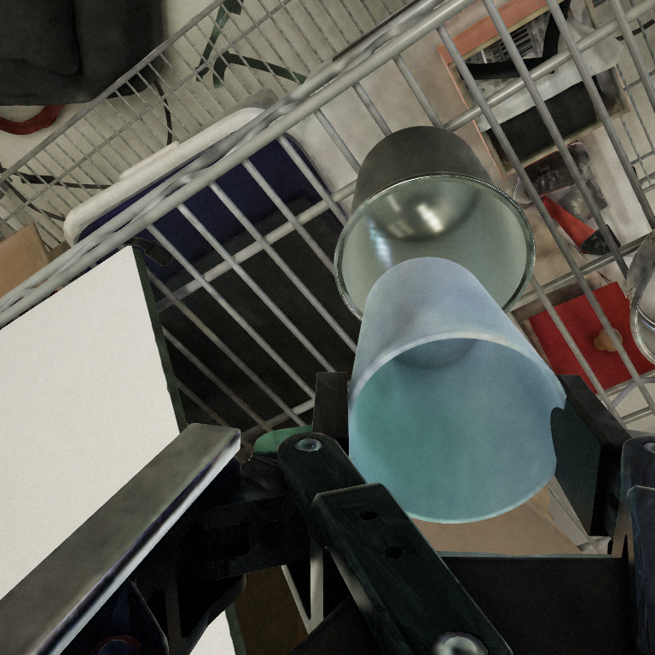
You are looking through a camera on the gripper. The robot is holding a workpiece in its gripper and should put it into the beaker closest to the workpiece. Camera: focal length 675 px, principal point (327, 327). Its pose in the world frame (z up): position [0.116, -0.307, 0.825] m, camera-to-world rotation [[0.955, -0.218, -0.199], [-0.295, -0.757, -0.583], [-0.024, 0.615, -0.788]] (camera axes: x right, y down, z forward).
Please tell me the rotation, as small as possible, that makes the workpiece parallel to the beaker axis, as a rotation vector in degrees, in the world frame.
[13, -4, 0]
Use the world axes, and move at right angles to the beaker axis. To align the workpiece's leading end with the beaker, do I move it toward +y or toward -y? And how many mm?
9.1 mm -y
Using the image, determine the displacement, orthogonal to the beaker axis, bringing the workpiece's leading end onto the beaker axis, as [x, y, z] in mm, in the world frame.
[4.7, -9.1, 0.0]
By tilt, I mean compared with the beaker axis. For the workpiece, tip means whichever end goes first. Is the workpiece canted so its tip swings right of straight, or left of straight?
Left
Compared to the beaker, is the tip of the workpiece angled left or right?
Left.
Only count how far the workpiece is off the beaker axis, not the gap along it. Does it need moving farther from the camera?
Yes.
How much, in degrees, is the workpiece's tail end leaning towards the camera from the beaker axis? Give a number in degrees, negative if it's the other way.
+12.8
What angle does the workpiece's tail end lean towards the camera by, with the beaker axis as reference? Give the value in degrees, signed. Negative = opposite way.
+12.8
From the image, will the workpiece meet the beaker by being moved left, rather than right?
No
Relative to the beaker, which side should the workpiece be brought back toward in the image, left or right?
Right
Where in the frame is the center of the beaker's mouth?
(433, 267)
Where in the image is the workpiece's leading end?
(425, 314)
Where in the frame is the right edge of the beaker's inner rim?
(532, 249)
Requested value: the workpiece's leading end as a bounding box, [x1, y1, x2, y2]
[364, 255, 487, 367]
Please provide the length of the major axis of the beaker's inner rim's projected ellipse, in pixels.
195
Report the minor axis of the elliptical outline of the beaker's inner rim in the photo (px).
161
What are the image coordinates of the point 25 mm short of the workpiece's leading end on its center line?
(434, 349)
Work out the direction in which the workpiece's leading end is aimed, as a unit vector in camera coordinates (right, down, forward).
[0.03, -0.42, 0.91]
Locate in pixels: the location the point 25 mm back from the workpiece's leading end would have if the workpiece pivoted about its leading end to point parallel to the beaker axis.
(433, 365)
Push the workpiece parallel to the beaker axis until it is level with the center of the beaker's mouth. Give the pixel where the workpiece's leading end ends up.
(415, 250)
